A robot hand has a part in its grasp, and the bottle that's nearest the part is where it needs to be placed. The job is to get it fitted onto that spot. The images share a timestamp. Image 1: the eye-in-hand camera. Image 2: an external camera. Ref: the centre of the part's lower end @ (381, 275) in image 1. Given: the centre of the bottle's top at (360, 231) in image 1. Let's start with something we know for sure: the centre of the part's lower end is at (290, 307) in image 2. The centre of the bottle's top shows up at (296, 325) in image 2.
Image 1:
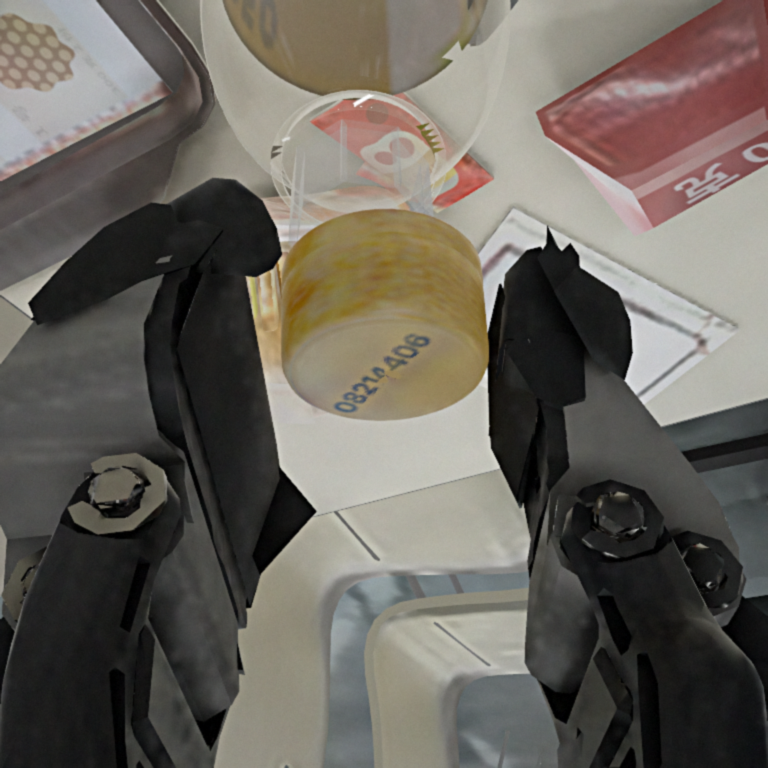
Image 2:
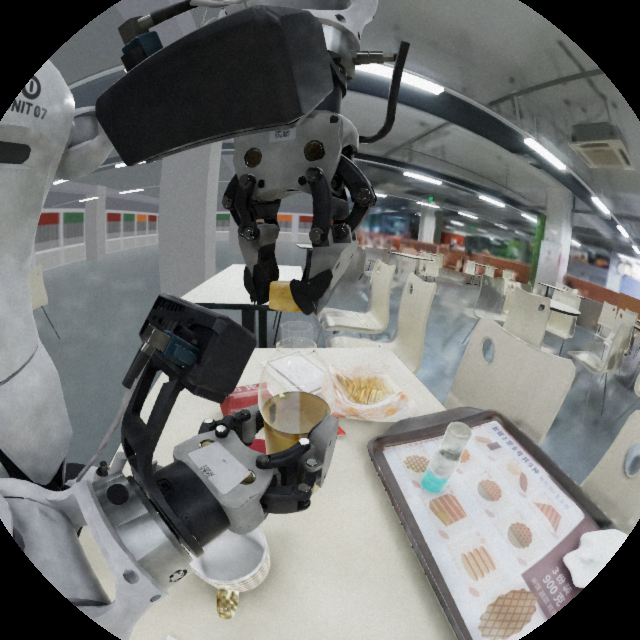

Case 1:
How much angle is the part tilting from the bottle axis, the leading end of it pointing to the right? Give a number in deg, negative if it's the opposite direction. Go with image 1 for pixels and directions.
-1

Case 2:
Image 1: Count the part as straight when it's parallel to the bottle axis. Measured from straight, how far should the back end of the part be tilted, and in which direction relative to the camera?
5°, toward the camera

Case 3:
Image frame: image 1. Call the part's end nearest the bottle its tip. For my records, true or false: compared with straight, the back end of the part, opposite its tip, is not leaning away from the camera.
False

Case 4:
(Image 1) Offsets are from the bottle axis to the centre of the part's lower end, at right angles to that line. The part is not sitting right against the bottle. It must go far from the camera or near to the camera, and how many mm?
Far from the camera, by 5 mm.

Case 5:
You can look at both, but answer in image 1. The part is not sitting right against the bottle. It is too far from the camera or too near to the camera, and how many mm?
Too near to the camera, by 5 mm.
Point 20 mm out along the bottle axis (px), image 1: (360, 325)
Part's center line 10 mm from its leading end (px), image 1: (384, 331)
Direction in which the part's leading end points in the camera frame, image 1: [-0.03, -0.85, 0.52]
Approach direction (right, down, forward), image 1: [-0.02, -0.80, 0.60]
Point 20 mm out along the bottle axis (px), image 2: (297, 298)
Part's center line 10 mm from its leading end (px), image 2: (290, 293)
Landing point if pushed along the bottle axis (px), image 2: (289, 327)
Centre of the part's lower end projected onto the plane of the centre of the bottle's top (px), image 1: (380, 209)

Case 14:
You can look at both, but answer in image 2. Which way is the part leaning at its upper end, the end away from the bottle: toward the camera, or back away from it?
Back away from it

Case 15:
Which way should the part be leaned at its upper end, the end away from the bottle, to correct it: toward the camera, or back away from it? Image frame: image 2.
Toward the camera

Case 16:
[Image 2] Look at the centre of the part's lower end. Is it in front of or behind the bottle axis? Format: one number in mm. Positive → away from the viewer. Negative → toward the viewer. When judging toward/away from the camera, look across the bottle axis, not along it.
-3

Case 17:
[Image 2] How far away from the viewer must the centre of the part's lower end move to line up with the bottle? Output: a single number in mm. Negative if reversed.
3

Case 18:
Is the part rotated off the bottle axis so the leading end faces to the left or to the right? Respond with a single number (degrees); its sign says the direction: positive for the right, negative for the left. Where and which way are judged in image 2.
-1
